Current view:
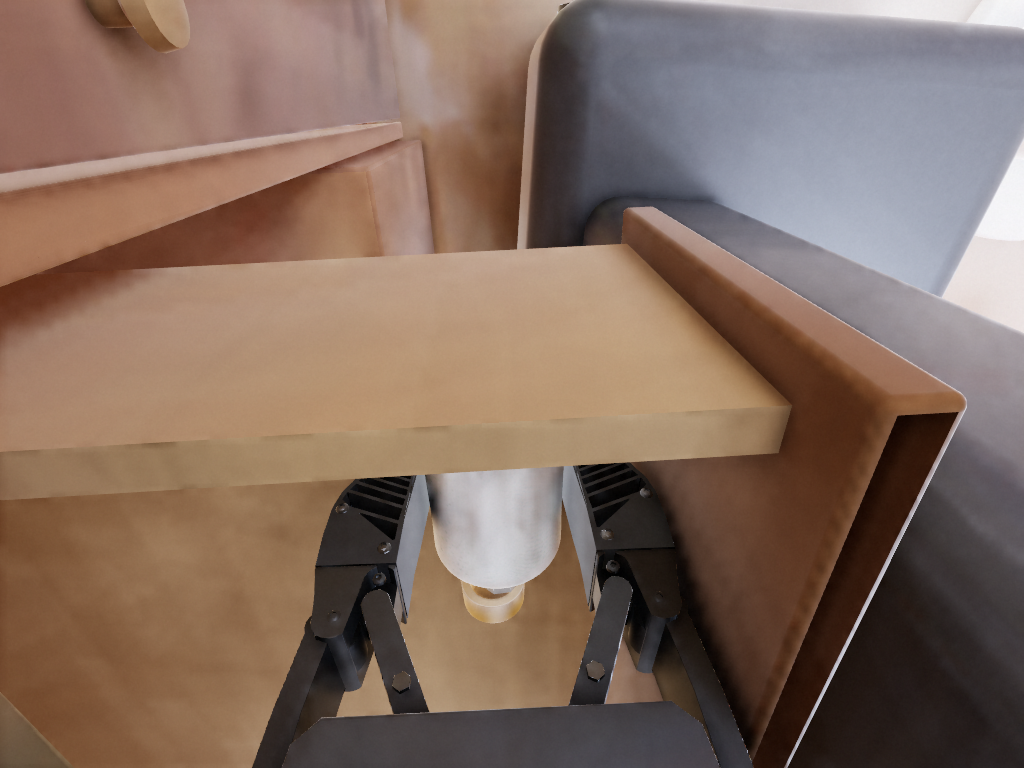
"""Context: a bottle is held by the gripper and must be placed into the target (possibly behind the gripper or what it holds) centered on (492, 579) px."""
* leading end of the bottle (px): (500, 576)
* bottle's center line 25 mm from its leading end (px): (498, 534)
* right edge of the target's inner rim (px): (515, 577)
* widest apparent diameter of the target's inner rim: 46 px
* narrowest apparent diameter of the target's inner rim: 38 px
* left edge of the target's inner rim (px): (469, 581)
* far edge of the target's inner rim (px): (491, 560)
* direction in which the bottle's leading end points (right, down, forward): [0.02, 0.87, 0.50]
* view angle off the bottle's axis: 39°
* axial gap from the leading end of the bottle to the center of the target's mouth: 1.4 mm
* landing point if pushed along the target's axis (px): (500, 578)
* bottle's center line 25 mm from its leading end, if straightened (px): (497, 534)
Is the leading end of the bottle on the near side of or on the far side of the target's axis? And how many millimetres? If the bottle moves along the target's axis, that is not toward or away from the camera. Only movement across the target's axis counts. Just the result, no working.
0.2 mm to the far side
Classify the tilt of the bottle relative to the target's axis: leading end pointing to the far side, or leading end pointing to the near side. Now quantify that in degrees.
0°
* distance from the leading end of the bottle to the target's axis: 3.2 mm
